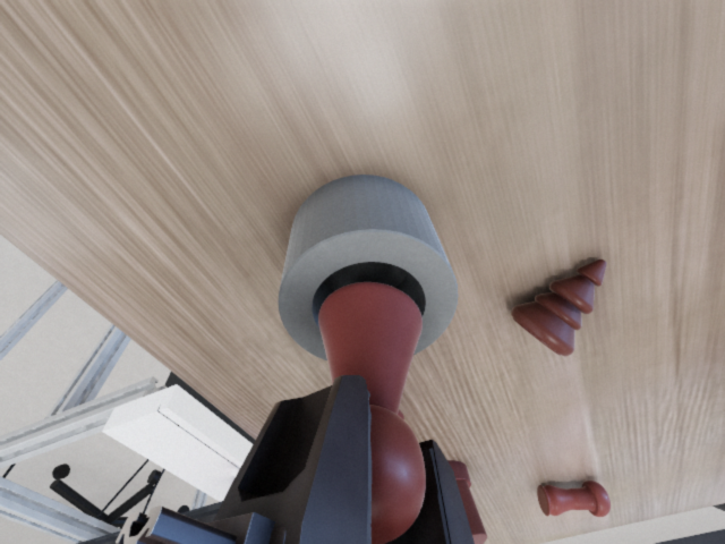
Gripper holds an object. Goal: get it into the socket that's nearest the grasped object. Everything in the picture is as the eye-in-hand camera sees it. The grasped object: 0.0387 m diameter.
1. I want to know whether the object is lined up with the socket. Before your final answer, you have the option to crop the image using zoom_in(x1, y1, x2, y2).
zoom_in(200, 180, 430, 410)
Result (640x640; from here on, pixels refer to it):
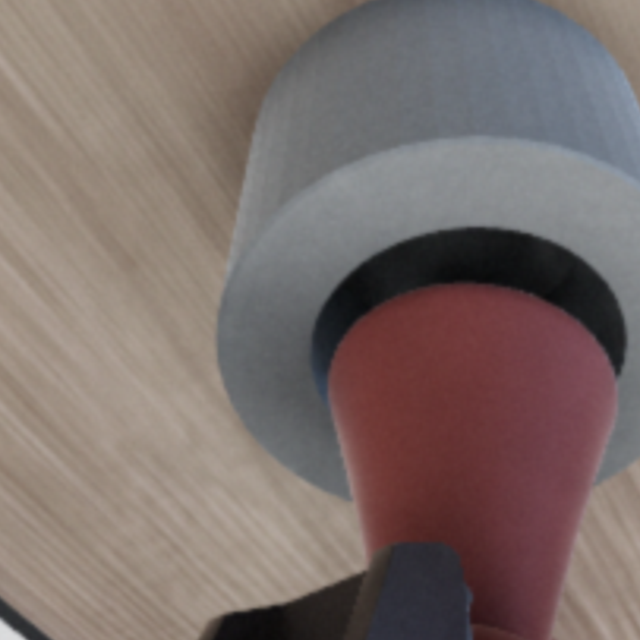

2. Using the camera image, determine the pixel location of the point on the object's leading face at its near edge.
[460, 276]

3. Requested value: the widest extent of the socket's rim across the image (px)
317

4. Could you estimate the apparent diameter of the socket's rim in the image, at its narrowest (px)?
237

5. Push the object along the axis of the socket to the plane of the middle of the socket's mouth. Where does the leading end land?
[470, 370]

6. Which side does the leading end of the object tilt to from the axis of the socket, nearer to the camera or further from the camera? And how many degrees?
1 degree nearer

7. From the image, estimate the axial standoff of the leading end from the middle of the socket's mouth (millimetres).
3.2

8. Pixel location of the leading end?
[472, 386]

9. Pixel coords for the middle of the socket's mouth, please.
[469, 357]

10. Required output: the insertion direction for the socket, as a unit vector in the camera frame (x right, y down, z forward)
[-0.06, -0.59, 0.81]

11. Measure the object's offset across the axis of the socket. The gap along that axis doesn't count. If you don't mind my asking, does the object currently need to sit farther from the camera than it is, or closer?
closer

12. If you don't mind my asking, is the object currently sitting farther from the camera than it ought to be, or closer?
farther

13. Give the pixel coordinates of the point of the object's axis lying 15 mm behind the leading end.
[465, 471]

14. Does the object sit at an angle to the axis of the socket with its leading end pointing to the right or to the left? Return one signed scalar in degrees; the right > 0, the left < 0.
8

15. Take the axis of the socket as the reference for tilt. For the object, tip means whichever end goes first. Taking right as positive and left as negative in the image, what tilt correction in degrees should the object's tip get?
-8°
